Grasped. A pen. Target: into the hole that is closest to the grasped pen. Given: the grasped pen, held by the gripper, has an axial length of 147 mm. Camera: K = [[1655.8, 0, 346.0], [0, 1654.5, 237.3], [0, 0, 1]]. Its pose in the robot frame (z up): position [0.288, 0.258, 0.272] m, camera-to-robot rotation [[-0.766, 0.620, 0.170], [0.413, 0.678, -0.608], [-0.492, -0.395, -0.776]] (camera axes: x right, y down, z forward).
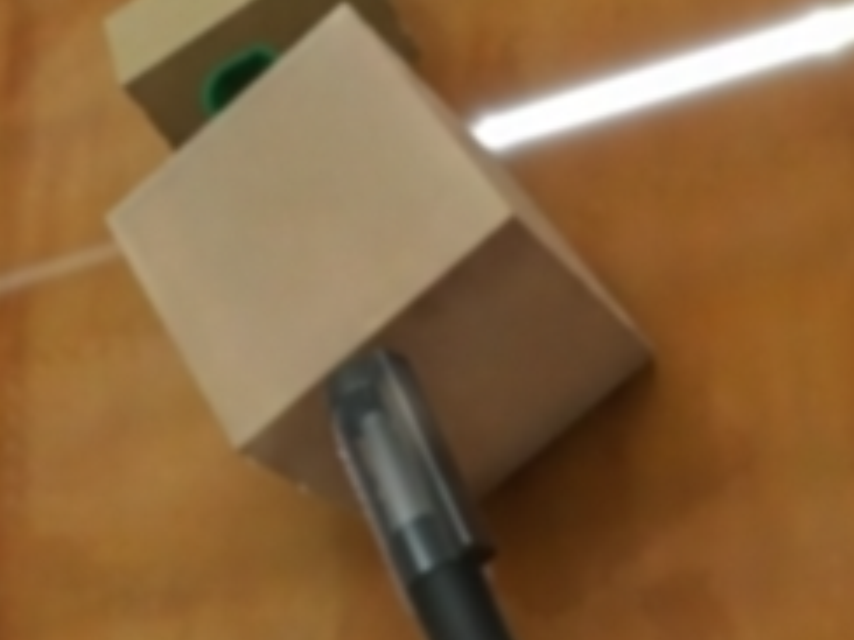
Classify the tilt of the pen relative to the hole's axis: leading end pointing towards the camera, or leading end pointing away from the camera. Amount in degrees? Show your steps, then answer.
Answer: Leading end at (362, 375)
30 mm back along its center line: (427, 525)
If it were straight, that would be at (412, 501)
The difference has a component of 31.0 px away from the camera
At about 5.41 px/mm, that's 31.0 / 5.41 = 5.7 mm
Its back end leans asin(5.7 / 30) = 11° that way, so its leading end points towards the camera
=> 11 degrees towards
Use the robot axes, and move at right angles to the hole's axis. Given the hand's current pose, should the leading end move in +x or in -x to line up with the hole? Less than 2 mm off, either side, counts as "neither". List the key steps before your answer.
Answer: Move right ≈ -0.1 mm, along [-0.94, 0.12, -0.33]
Move away from the camera ≈ -0.4 mm, along [0.35, 0.32, -0.88]
x: -0.1 × -0.94 + -0.4 × 0.35 = 0.0 mm
=> neither
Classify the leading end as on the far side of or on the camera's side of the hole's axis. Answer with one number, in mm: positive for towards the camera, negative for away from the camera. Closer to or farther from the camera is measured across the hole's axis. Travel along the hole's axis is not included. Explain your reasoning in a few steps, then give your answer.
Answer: Leading end at (362, 375), hole at (248, 89)
Gap along the axis ≈ 101.6 mm
Pushed straight in, it lands at (249, 91)
Its miss has a component of 1.9 px away from the camera
Scale that way ≈ 4.41 px/mm
Offset = 1.9 / 4.41 = 0.4 mm
=> -0.4
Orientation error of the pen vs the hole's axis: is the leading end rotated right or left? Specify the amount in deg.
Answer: 2 degrees left
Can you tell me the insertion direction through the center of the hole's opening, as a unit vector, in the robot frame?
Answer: [0.00, -0.94, -0.34]
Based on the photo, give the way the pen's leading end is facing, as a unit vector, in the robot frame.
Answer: [-0.04, -0.99, -0.16]
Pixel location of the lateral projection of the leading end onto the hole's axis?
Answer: (361, 374)
